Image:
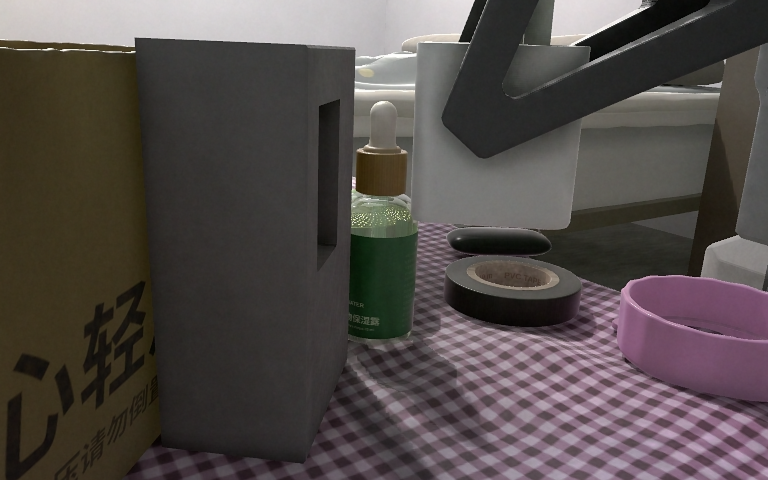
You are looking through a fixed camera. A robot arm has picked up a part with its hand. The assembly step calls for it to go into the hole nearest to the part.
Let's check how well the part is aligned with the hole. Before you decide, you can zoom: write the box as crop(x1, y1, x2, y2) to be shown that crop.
crop(270, 20, 650, 400)
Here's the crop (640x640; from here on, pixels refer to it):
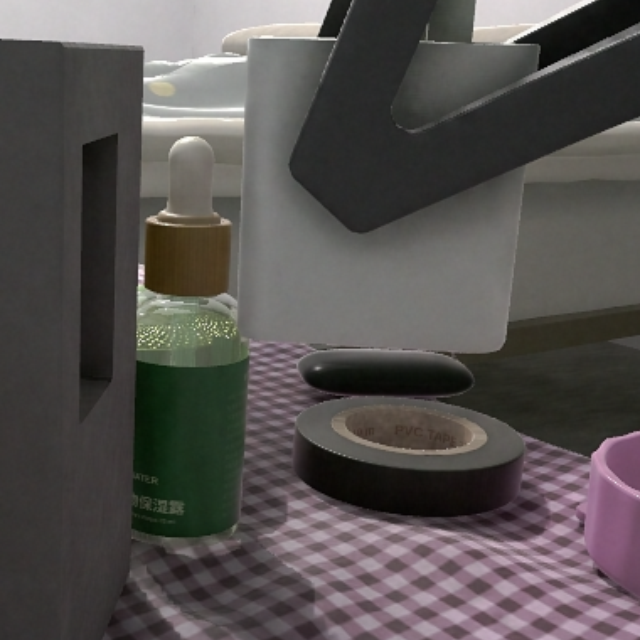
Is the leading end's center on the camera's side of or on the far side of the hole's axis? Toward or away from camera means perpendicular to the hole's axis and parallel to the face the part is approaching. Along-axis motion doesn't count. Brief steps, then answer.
Leading end at [244, 184], hole at [99, 274]
Gap along the axis ≈ 24.3 mm
Pushed straight in, it lands at [91, 175]
Its miss has a component of 13.0 px towards the camera
Scale that way ≈ 1.3 px/mm
Offset = 13.0 / 1.3 = 10.0 mm
So: Camera's side
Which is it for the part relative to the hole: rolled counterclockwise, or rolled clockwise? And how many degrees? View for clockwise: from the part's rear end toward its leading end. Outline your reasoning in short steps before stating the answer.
Across its leading end, its midline runs from [239, 320] to [250, 36]
Matched to the hole, that would run from [239, 321] to [251, 36]
So it's rolled about 1° counterclockwise
So: 1° counterclockwise
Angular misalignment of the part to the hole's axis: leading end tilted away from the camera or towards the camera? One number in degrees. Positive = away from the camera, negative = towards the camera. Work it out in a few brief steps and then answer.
If it were straight, the part would be seen about 86° from end-on
It's seen about 87° from end-on
Its rear end leans 87 - 86 = 1° away from the camera, so its leading end points towards the camera
So: -1
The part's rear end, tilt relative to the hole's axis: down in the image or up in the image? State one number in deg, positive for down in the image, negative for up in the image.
-1
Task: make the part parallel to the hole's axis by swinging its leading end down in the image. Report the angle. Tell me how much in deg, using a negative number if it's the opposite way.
-1
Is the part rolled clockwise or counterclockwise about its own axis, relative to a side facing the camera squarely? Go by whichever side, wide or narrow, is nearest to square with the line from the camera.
Counterclockwise
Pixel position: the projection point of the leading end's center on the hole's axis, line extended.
[243, 284]
